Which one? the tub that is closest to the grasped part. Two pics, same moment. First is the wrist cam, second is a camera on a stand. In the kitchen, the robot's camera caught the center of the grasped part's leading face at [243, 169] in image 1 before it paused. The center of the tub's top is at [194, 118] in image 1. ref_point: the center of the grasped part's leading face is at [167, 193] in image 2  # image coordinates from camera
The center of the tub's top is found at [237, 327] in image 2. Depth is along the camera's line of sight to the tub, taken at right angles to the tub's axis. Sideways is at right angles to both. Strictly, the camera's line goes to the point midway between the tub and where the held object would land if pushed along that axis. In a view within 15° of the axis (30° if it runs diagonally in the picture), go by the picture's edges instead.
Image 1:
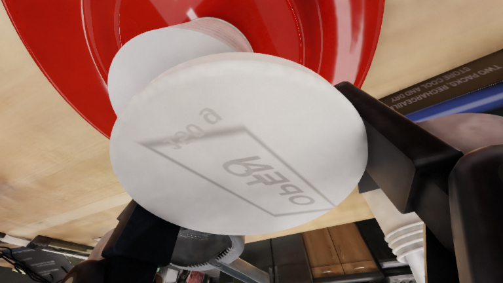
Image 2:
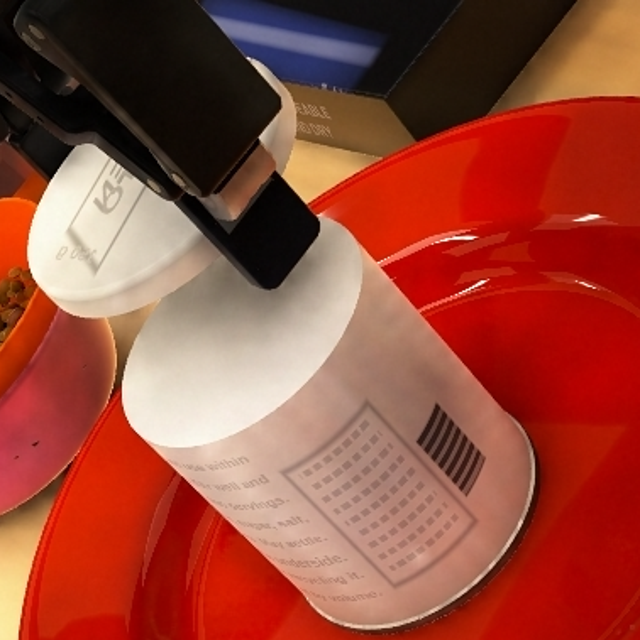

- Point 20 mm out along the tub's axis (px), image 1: [182, 144]
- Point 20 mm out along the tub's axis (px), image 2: [190, 278]
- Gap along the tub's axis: 29.5 mm
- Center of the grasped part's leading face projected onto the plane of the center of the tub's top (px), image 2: [234, 266]
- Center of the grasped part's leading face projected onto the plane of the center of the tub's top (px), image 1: [243, 126]
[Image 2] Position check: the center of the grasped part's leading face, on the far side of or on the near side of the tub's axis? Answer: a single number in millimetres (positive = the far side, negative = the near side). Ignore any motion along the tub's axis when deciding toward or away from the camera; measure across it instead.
22.4
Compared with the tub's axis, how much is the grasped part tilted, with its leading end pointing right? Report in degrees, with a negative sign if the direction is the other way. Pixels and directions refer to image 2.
1
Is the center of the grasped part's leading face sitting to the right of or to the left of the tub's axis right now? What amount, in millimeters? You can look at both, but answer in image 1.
24.5 mm right
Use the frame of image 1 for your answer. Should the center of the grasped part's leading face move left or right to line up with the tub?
Left
